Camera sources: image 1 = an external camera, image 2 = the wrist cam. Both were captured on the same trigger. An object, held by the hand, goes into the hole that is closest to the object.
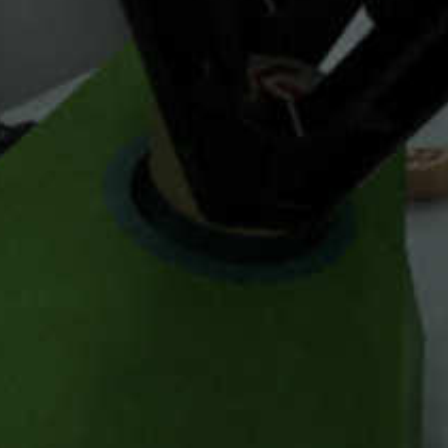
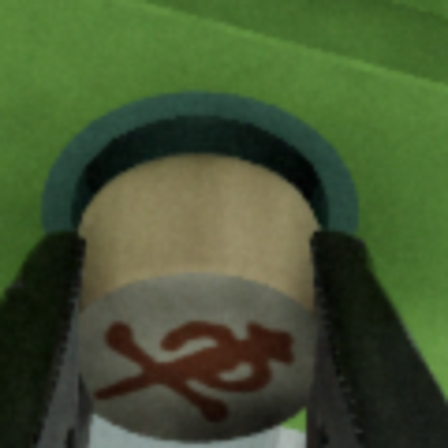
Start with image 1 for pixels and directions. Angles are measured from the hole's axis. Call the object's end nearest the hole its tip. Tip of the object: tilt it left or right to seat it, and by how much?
Left by 3.8°

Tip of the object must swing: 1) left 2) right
1

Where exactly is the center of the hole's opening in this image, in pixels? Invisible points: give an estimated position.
x=236, y=192

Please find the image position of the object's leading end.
x=247, y=176

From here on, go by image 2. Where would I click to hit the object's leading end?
x=199, y=235

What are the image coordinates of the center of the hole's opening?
x=199, y=218

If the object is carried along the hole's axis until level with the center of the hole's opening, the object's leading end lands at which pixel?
x=199, y=211

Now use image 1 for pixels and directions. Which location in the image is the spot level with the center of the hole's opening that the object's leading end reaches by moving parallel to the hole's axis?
x=243, y=193

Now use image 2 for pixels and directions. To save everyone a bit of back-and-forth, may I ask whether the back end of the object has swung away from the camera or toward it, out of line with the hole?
Away

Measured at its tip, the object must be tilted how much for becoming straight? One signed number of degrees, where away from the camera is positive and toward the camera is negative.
+4.0°
